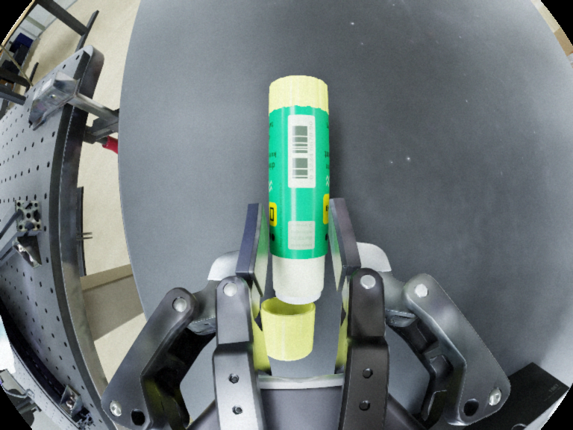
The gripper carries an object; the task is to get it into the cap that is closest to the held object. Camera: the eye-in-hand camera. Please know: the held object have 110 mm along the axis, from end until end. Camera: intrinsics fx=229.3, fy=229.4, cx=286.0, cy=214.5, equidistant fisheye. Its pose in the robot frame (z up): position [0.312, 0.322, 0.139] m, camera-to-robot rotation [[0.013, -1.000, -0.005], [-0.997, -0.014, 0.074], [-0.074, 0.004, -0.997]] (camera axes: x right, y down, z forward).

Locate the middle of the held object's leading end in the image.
[298, 294]
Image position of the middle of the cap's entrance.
[288, 305]
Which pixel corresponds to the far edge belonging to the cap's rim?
[288, 296]
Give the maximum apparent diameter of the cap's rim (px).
48
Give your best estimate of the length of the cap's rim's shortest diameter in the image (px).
18
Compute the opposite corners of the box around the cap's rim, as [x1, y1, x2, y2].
[263, 296, 312, 314]
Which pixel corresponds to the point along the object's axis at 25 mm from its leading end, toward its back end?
[298, 250]
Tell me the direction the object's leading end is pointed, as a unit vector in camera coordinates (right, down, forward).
[0.00, 0.99, 0.12]
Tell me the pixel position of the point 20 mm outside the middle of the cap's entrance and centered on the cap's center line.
[288, 271]
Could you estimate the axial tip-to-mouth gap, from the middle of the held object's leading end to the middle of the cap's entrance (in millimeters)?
8.0
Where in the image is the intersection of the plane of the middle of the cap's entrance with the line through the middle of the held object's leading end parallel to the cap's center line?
[297, 307]
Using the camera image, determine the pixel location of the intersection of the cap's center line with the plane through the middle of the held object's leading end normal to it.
[288, 292]
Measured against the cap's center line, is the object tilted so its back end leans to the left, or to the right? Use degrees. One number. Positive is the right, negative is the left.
-1
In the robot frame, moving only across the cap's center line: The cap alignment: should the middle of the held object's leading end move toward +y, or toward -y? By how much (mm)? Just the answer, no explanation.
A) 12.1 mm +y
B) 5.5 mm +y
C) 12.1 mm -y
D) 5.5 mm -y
B
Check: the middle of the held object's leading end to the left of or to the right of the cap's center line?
Right
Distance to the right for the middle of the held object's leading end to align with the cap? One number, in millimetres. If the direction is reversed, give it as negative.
-5.4
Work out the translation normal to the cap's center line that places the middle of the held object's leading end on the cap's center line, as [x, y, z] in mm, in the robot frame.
[0.0, 5.5, -2.9]
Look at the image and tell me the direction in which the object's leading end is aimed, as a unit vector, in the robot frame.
[-0.99, -0.01, -0.12]
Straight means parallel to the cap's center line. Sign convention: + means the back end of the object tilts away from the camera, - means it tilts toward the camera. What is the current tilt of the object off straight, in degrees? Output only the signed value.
-7
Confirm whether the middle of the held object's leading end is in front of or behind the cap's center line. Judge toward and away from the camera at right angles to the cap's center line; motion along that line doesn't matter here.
In front
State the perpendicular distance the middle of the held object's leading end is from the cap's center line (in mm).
6.2
